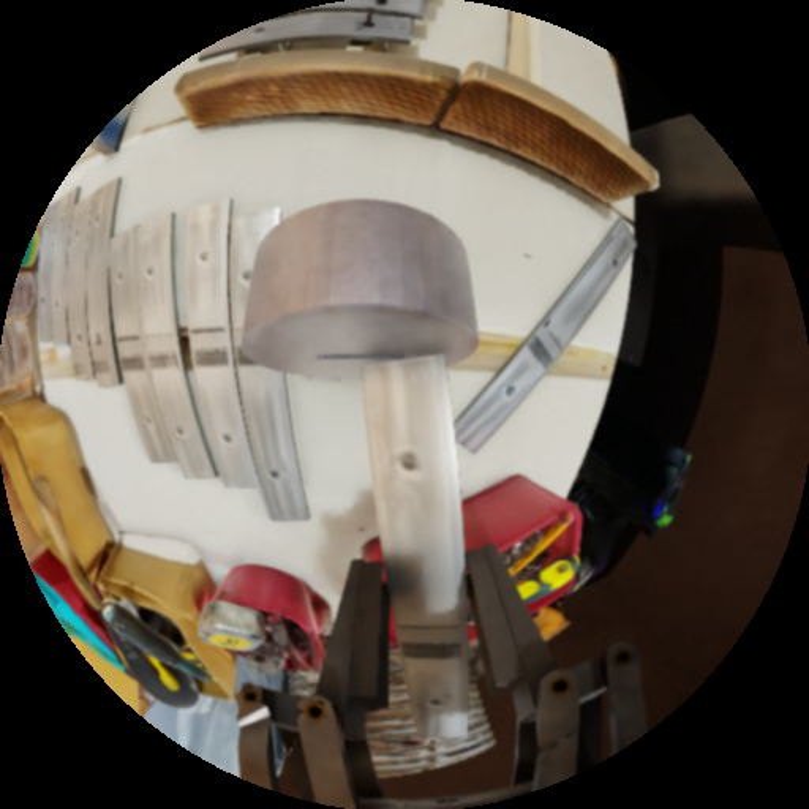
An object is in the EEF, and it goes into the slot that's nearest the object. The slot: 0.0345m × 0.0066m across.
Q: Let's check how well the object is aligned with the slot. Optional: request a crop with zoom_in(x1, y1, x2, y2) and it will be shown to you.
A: zoom_in(160, 250, 590, 680)
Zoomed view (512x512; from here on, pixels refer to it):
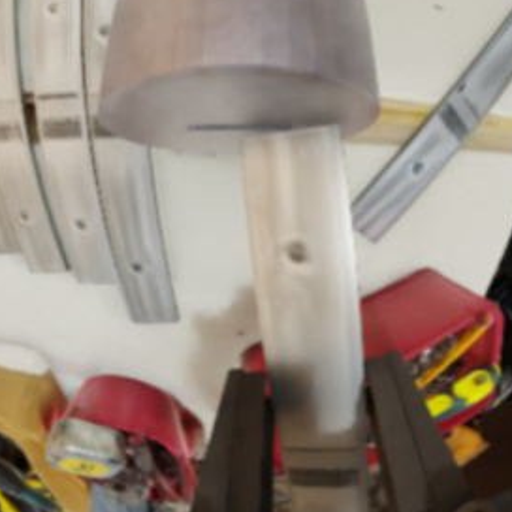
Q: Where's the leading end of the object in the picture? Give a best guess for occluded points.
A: [288, 133]
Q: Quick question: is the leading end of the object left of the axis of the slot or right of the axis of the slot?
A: right
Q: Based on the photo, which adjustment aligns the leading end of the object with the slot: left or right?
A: left
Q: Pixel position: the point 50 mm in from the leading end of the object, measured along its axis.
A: [306, 288]
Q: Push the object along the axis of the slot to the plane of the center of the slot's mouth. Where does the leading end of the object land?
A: [288, 124]
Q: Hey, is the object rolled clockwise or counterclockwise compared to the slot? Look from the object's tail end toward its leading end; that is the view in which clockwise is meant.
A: counterclockwise
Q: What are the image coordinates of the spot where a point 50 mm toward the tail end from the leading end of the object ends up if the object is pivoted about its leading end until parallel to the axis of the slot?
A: [295, 290]
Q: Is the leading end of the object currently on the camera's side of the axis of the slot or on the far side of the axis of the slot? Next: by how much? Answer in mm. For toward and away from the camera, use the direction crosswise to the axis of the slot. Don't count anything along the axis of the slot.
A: Unclear from this view: somewhere between 9.0 mm to the camera's side and 1.0 mm to the far side. I'd look again from closer, or from another side.
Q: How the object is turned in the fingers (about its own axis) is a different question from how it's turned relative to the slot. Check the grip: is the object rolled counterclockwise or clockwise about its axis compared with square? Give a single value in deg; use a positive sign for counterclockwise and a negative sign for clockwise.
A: 9.5
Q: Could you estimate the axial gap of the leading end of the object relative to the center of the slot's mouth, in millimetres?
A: 2.9 mm
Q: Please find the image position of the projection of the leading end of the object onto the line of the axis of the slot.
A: [239, 135]
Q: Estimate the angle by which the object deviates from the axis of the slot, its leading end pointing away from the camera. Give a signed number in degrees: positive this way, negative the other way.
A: -1.1
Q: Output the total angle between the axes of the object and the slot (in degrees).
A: 4.3°
